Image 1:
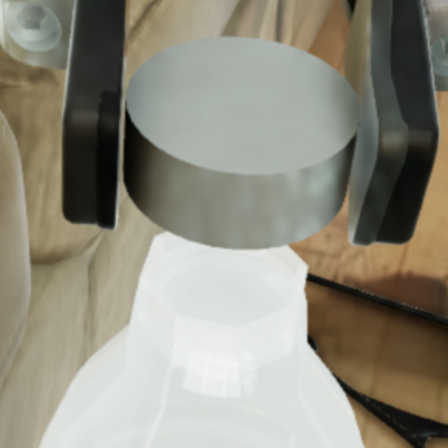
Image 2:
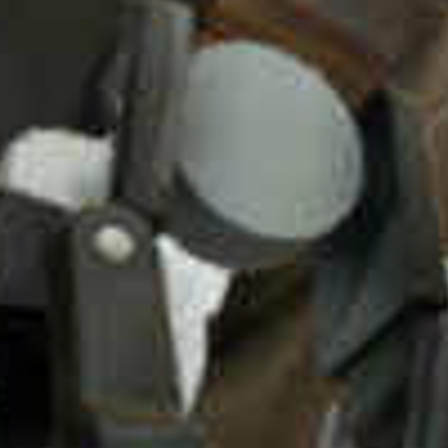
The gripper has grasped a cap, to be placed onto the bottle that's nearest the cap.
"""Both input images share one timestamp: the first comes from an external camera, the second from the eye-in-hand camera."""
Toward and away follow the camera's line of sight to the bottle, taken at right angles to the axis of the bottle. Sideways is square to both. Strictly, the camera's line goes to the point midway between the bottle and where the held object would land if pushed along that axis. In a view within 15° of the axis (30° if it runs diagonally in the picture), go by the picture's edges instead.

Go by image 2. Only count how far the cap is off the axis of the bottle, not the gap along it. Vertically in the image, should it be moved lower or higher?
Lower
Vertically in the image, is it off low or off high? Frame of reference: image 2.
High
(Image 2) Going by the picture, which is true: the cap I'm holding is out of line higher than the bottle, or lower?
higher
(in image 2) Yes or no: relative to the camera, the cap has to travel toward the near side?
Yes
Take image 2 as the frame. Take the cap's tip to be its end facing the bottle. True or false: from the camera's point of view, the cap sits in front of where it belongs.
False
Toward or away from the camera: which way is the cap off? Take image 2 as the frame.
Away from the camera
